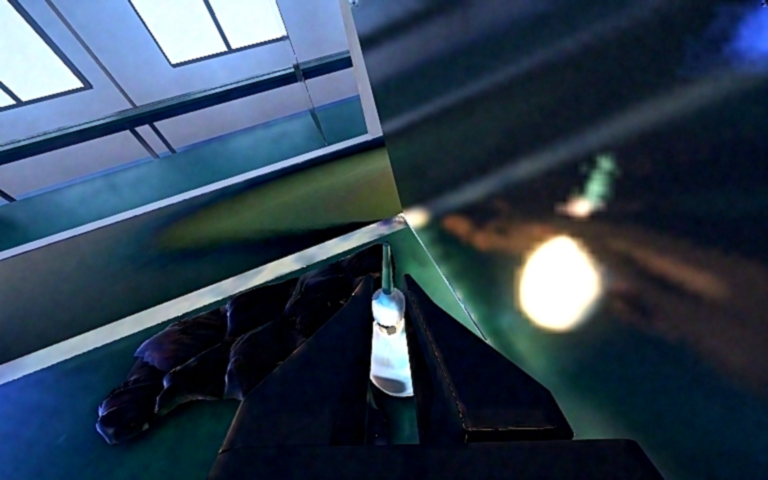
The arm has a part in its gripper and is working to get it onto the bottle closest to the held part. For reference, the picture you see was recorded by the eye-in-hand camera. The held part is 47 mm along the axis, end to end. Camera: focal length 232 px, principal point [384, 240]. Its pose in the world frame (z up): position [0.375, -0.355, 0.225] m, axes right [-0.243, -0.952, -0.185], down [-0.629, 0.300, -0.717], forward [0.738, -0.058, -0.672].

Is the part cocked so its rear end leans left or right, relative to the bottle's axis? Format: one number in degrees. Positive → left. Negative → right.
-8
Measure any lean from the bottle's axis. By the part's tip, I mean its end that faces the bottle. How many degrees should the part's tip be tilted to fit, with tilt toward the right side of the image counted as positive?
8°
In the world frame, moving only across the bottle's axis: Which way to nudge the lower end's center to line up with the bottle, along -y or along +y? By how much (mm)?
+y, 1.7 mm
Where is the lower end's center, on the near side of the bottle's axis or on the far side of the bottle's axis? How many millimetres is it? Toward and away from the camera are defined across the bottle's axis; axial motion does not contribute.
Near side, 0.5 mm
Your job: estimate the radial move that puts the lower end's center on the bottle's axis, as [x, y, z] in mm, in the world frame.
[0.4, 1.7, 0.0]
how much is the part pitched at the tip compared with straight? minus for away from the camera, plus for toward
-3°
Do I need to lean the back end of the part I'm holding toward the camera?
No.
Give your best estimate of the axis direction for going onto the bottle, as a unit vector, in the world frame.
[0.00, 0.00, -1.00]
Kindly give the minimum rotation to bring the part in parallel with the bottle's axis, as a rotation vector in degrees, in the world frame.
[-8, 3, 0]
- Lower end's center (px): [388, 311]
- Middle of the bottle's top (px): [387, 317]
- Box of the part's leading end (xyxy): [372, 296, 405, 327]
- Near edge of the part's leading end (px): [393, 326]
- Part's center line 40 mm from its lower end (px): [386, 257]
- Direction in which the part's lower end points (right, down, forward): [0.03, 0.72, 0.69]
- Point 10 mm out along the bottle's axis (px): [383, 306]
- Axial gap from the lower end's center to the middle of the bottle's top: 5.6 mm
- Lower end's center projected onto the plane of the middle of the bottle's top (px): [390, 316]
